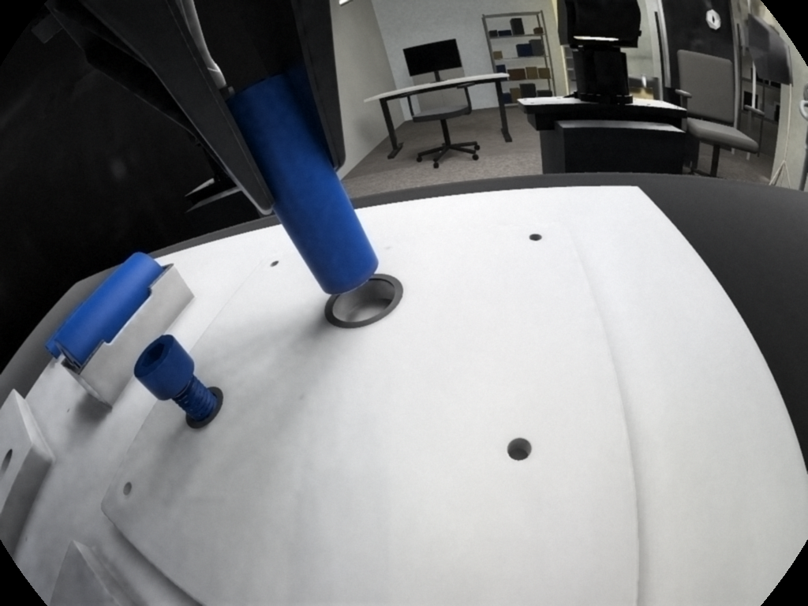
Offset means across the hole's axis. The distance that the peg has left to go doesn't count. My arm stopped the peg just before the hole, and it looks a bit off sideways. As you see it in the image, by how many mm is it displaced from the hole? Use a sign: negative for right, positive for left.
+1 mm
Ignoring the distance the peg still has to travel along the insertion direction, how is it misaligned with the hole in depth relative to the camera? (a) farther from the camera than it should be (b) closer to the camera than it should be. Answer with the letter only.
a
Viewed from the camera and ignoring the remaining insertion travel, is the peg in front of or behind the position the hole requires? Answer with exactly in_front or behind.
behind
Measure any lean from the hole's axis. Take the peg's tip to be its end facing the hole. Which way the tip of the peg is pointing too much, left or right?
It points too much to the right.
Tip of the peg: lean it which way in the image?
Left
